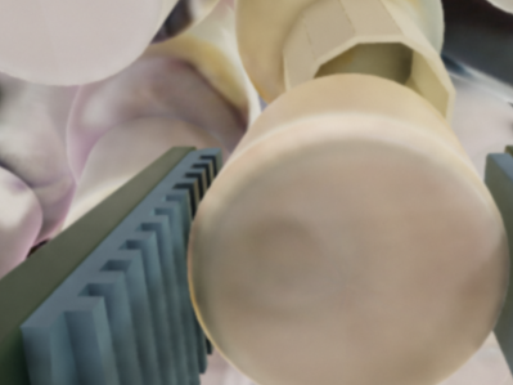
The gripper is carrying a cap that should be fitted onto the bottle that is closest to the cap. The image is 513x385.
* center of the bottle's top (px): [374, 115]
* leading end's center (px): [350, 191]
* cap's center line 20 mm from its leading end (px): [351, 240]
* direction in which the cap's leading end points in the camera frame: [-0.01, -0.36, 0.93]
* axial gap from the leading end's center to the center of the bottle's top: 22.4 mm
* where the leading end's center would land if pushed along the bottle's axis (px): [332, 127]
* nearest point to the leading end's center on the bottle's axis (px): [400, 176]
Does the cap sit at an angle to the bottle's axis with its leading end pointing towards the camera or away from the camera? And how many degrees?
17° away
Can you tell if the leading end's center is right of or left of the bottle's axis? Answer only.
left
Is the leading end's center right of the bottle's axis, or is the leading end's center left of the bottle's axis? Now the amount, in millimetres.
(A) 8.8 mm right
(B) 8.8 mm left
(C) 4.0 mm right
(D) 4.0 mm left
B
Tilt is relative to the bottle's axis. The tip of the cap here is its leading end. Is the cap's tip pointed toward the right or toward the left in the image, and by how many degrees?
Toward the right, 4°
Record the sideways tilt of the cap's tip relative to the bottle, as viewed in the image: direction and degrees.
Right, 4°
